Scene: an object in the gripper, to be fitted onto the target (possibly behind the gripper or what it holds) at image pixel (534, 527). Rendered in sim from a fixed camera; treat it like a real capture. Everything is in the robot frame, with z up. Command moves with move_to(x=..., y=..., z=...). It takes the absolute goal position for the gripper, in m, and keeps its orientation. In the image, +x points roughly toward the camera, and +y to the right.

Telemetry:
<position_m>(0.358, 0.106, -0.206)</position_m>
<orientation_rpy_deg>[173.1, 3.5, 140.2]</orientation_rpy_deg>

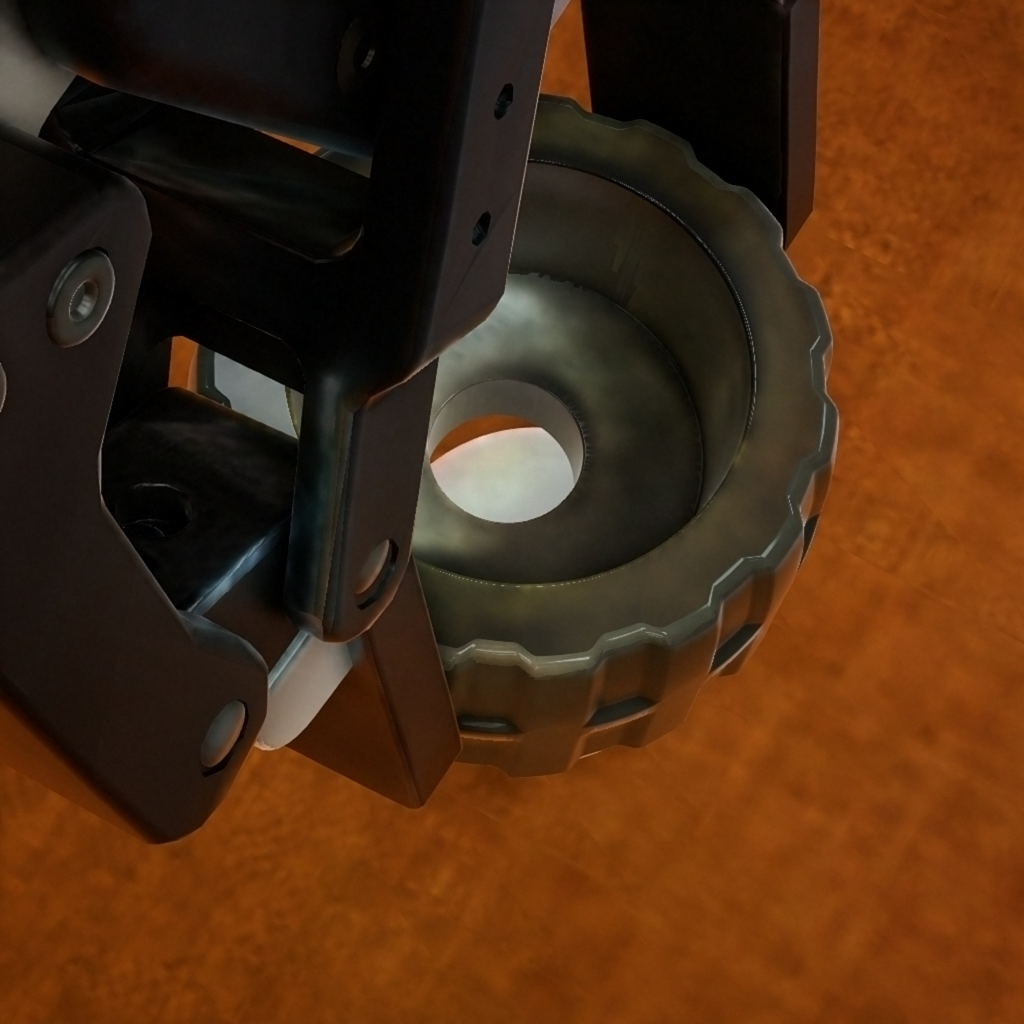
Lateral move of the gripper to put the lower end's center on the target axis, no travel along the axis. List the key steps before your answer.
Now at (0.358, 0.106, -0.206)
Move by (0.002, 0.003, 0.000)
x: 0.358 + 0.002 = 0.360
y: 0.106 + 0.003 = 0.109
z: -0.206 + 0.000 = -0.206
Answer: move_to(x=0.360, y=0.109, z=-0.206)

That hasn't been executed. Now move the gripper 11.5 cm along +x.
move_to(x=0.473, y=0.106, z=-0.206)
